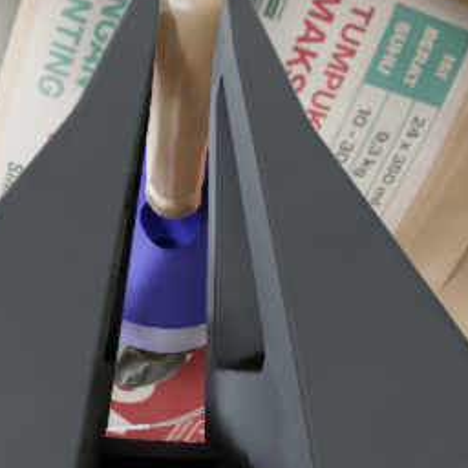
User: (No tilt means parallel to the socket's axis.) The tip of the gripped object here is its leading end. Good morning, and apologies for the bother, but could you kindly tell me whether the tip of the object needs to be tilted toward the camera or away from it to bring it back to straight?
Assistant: Away
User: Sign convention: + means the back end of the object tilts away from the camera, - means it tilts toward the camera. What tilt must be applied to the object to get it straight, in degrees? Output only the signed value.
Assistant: -9
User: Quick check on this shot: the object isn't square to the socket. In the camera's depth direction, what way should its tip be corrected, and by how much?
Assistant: Away from the camera, 9°
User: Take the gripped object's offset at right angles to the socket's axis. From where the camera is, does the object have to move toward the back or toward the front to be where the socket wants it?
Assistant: front
